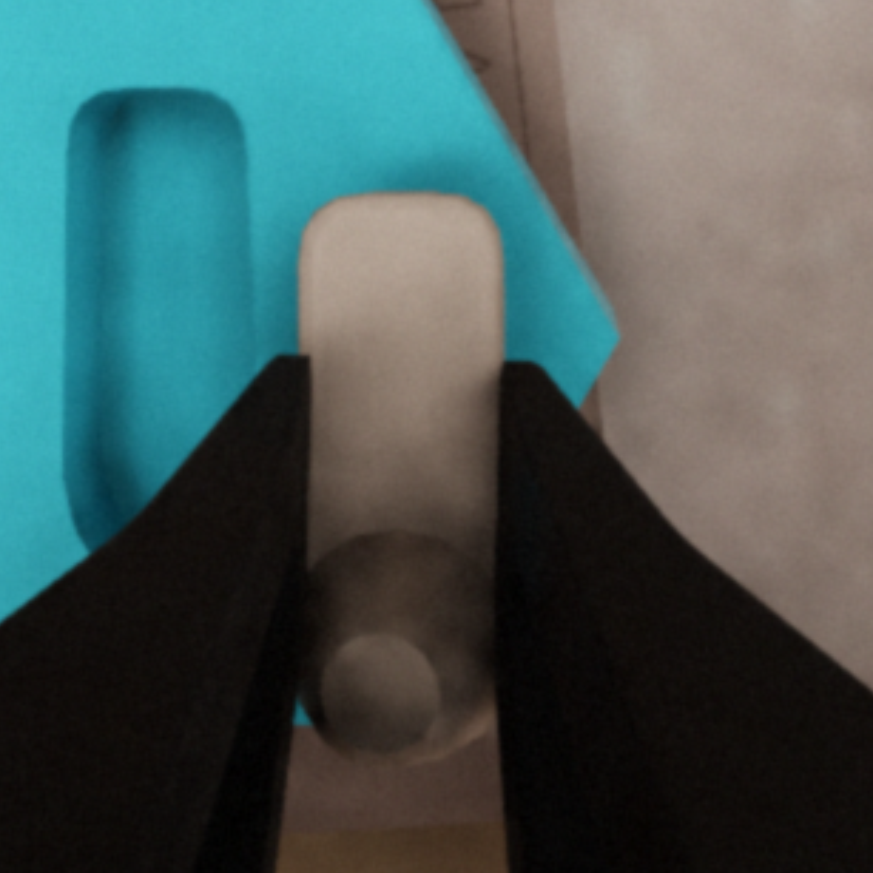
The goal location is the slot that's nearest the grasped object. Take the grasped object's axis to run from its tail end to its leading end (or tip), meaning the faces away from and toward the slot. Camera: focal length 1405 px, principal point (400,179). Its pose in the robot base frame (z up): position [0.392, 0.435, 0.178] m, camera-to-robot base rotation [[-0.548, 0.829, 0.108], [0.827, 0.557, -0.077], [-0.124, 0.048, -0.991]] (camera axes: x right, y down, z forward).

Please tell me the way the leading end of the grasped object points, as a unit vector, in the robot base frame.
[0.04, 0.02, -1.00]
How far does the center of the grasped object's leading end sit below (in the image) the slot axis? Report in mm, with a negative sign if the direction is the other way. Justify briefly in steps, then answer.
Leading end at (408,457), slot at (158,334)
Gap along the axis ≈ 9.3 mm
Pushed straight in, it lands at (420,433)
Its miss has a component of 92.3 px down in the image
Scale that way ≈ 10.45 px/mm
Offset = 92.3 / 10.45 = 8.8 mm
=> 8.8
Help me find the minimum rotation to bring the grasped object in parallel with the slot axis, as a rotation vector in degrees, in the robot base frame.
[-1, 2, 0]
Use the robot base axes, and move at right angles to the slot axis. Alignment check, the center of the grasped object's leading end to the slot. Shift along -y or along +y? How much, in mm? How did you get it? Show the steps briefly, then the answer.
Move right ≈ -25.3 mm, along [-0.55, 0.83, 0.00]
Move down in the image ≈ -8.8 mm, along [0.83, 0.55, 0.00]
y: -25.3 × 0.83 + -8.8 × 0.55 = -25.8 mm
=> -y, 25.8 mm
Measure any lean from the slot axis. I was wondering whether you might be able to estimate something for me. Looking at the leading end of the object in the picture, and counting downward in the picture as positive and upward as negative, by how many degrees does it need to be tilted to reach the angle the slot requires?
-3°
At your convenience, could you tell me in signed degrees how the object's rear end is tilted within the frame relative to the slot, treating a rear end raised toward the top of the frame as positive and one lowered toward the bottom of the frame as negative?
+3°
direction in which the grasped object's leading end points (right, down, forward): [0.12, 0.00, 0.99]
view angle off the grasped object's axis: 13 deg
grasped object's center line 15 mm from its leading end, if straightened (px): (385,504)
